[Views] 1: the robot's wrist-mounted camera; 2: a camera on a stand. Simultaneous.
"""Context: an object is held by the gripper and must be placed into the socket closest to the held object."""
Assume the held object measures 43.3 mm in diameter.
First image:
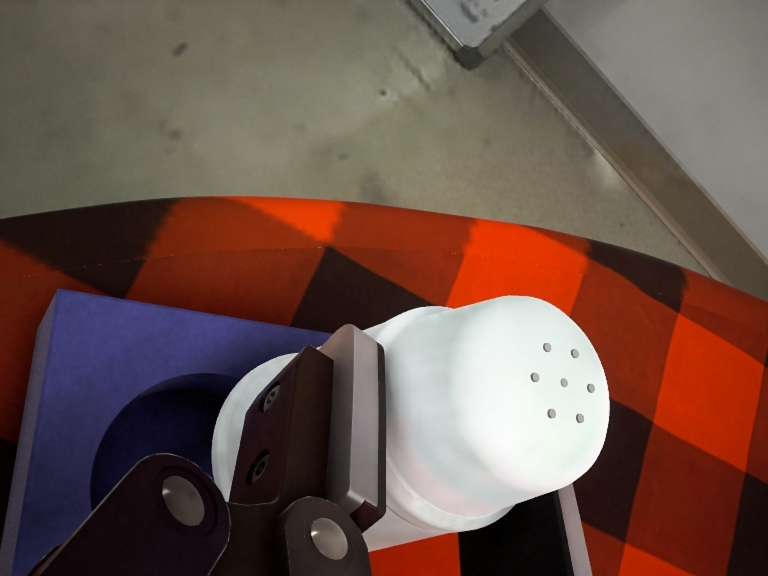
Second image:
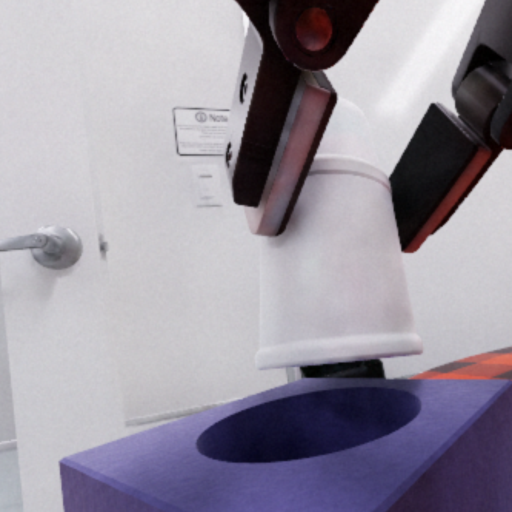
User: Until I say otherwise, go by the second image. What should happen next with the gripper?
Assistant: Tilt the object's tail end 3 deg left and 8 deg toward the camera, pivoting on its leading end. Move the object 7.9 mm left and 17.5 mm toward the camera. Then push it straight in.
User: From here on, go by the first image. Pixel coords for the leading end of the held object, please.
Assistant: [308, 458]
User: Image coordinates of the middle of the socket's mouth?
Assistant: [207, 483]
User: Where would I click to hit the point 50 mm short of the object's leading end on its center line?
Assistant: [462, 413]
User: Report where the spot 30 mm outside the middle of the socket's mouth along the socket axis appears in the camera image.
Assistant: [255, 470]
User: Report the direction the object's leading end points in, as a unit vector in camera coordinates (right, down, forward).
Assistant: [-0.56, 0.29, 0.77]
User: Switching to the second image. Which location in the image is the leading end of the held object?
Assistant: [341, 362]
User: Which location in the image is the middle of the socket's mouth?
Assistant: [313, 414]
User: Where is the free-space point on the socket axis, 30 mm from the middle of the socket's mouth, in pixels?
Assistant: [295, 273]
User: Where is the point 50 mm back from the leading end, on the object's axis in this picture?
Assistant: [325, 185]
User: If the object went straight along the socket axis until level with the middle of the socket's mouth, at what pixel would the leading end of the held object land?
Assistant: [344, 391]
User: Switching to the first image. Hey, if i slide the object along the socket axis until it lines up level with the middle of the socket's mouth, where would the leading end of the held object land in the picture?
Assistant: [295, 462]
